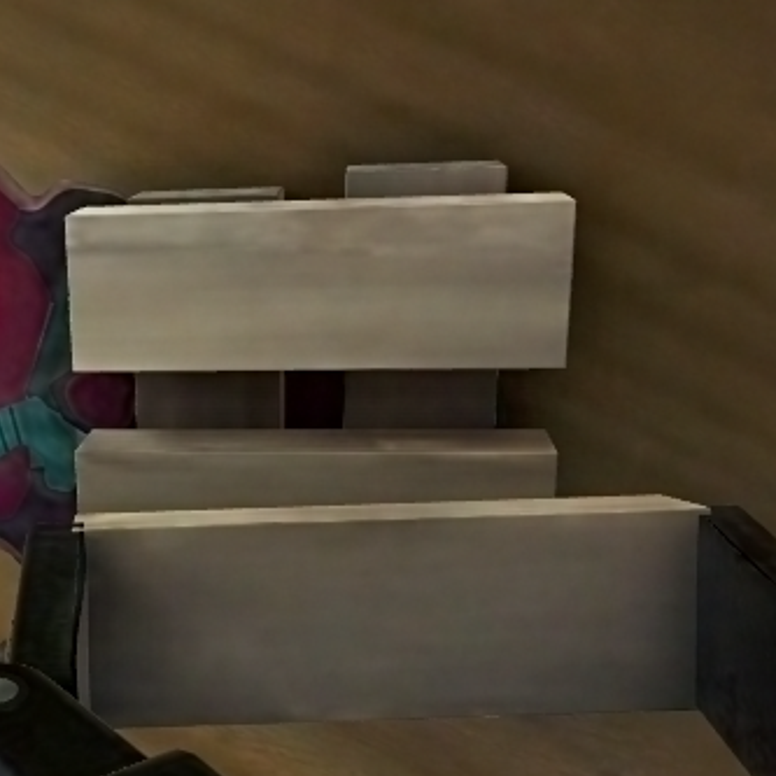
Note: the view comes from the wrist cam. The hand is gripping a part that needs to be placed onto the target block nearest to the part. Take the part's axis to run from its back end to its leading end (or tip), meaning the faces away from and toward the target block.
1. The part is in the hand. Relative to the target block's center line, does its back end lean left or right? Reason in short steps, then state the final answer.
Leading end at [368, 597]
10 mm back along its center line: [383, 613]
If it were straight, that would be at [368, 627]
The difference has a component of 14.2 px right
At about 8.34 px/mm, that's 14.2 / 8.34 = 1.7 mm
Its back end leans asin(1.7 / 10) = 10° that way, so its leading end points left
So: right

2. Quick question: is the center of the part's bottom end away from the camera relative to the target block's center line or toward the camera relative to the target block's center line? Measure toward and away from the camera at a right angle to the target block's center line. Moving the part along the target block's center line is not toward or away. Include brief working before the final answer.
Leading end at [368, 597], target block at [308, 525]
Gap along the axis ≈ 40.1 mm
Pushed straight on, it lands at [368, 505]
Its miss has a component of 23.7 px toward the camera
Scale that way ≈ 5.99 px/mm
Offset = 23.7 / 5.99 = 4.0 mm
So: toward

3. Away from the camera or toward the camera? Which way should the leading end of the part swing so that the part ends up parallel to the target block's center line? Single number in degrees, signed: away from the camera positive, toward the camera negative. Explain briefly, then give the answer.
Leading end at [368, 597]
10 mm back along its center line: [383, 613]
If it were straight, that would be at [368, 627]
The difference has a component of 14.7 px toward the camera
At about 7.58 px/mm, that's 14.7 / 7.58 = 1.9 mm
Its back end leans asin(1.9 / 10) = 11° that way, so its leading end points away from the camera
So: -11
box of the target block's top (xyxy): [72, 448, 560, 604]
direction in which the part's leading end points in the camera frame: [0.01, -0.13, 0.99]
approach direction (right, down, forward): [0.18, -0.31, 0.93]
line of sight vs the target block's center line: 18 degrees
